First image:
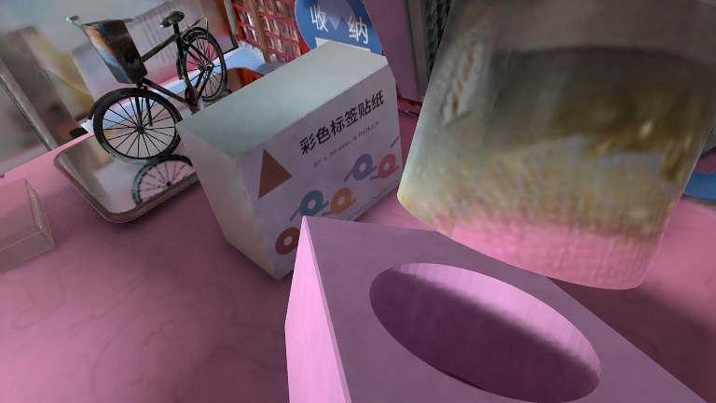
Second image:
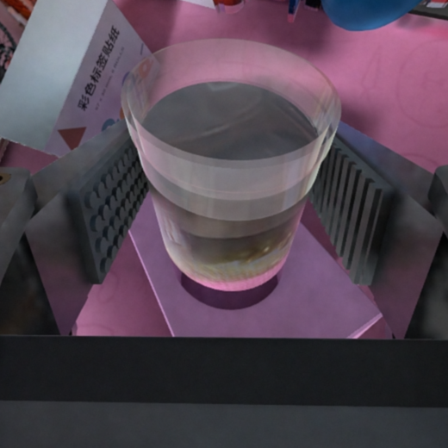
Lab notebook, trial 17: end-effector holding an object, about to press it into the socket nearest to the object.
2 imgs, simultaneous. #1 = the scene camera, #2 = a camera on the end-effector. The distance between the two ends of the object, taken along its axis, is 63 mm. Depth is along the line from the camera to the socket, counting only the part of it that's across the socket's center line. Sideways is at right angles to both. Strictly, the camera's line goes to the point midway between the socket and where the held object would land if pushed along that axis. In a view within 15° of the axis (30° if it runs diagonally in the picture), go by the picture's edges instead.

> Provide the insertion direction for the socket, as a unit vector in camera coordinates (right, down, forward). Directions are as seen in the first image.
[-0.19, 0.95, 0.26]

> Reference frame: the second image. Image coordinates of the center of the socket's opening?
(226, 247)

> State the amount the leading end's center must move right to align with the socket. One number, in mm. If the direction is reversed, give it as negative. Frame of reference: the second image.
-0.5

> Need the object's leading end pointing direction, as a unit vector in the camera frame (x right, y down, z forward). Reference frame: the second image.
[0.01, 0.66, 0.75]

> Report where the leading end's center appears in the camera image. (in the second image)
(225, 225)

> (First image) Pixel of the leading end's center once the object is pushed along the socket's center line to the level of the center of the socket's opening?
(479, 321)

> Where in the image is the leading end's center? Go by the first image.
(507, 229)

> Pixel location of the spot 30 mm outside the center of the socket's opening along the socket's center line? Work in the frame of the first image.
(512, 197)

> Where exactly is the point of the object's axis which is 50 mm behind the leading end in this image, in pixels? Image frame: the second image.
(227, 126)

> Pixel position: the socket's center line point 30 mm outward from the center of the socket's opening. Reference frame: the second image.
(222, 210)

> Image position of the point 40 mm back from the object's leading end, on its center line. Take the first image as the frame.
(574, 42)

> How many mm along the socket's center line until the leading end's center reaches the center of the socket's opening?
23.2 mm

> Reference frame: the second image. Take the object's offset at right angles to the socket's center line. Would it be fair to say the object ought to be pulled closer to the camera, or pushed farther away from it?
pushed

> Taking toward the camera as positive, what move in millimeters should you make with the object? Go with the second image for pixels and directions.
-2.8 mm

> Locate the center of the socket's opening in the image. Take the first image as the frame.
(477, 315)

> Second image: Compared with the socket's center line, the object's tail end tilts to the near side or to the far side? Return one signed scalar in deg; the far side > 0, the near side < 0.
1

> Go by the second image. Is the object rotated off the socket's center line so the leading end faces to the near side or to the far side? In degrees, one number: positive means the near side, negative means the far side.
1

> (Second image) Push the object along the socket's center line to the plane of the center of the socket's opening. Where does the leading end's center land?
(227, 252)

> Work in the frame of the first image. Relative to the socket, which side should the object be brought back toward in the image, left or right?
Left

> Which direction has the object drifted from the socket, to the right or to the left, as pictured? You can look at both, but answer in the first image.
It has drifted to the right.
